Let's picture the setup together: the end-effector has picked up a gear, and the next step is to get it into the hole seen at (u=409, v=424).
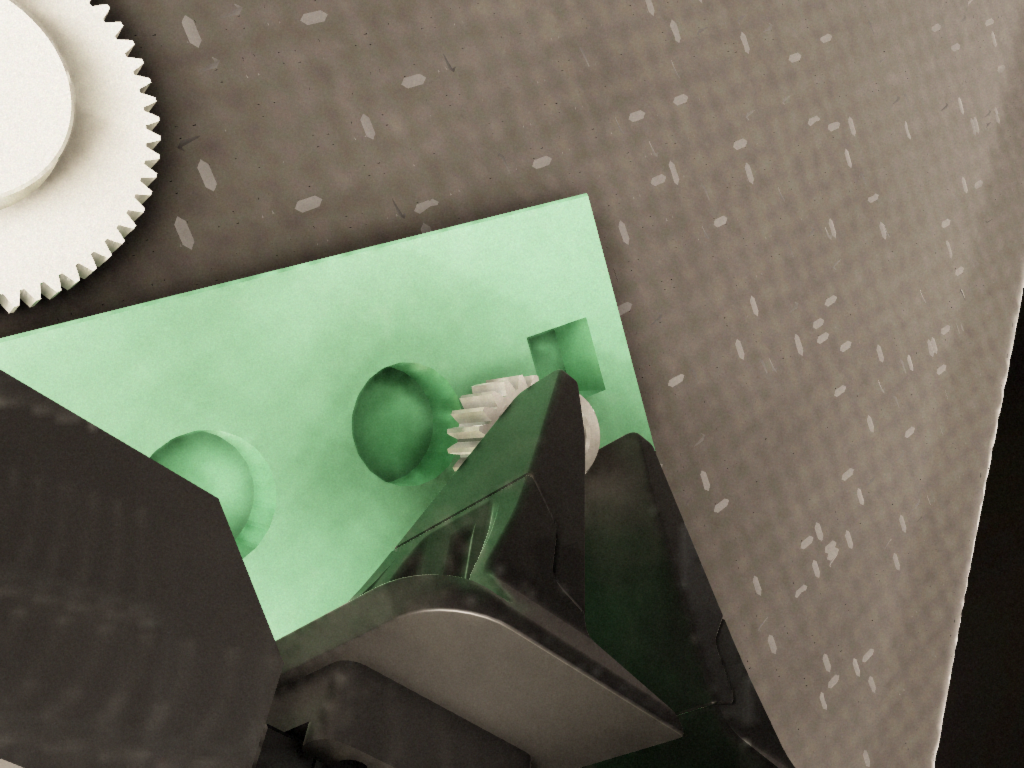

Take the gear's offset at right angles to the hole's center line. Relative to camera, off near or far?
Far

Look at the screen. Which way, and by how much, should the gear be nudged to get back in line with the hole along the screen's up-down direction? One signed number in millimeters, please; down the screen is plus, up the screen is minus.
-3 mm

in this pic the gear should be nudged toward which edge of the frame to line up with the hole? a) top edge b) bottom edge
a

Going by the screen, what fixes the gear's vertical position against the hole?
Bring it higher

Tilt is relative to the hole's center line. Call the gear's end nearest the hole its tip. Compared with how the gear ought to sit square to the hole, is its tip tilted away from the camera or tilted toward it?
Toward it

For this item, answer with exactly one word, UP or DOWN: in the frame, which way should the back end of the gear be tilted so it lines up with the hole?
DOWN

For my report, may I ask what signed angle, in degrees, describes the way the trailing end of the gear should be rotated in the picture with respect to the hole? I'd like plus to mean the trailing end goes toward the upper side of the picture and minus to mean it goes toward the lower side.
-3°
